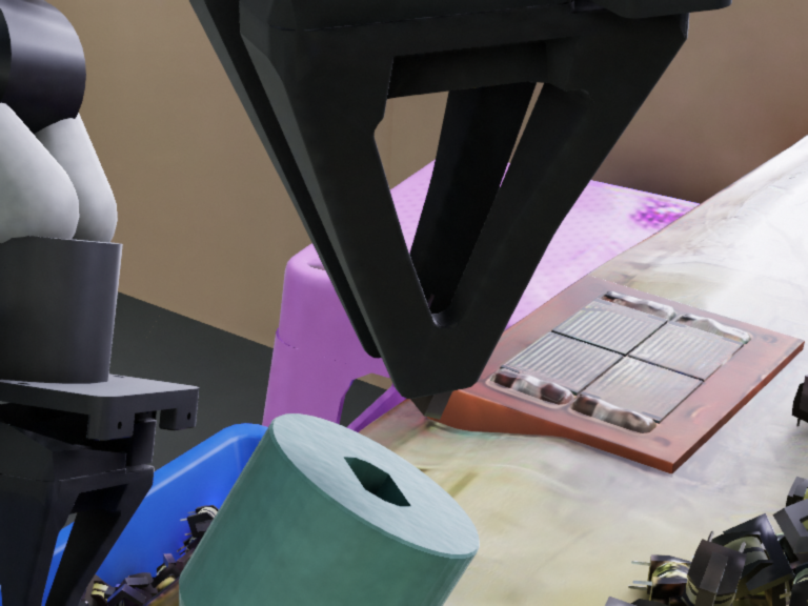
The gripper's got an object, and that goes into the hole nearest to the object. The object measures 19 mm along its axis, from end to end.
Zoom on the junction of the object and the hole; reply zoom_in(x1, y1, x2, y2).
zoom_in(240, 270, 480, 510)
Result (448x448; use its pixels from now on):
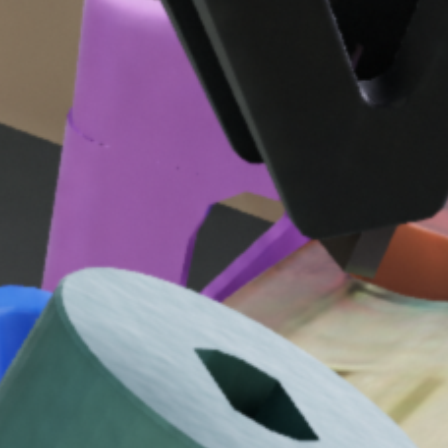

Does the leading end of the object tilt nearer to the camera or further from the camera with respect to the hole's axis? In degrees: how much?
further, 4°

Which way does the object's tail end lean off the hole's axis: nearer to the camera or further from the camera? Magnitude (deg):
nearer, 4°

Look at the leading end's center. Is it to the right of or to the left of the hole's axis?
left

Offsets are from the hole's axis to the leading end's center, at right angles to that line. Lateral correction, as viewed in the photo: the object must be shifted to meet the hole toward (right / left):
Right

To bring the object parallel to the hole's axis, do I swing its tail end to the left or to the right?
right

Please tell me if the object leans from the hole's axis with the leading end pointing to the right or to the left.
right

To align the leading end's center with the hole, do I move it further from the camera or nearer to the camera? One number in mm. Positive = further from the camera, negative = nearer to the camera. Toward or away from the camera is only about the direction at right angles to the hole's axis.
0.5
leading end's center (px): [328, 238]
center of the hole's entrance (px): [256, 394]
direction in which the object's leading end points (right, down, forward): [-0.39, 0.88, 0.26]
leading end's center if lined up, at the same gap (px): [346, 248]
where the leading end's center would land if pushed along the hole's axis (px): [238, 384]
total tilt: 8°
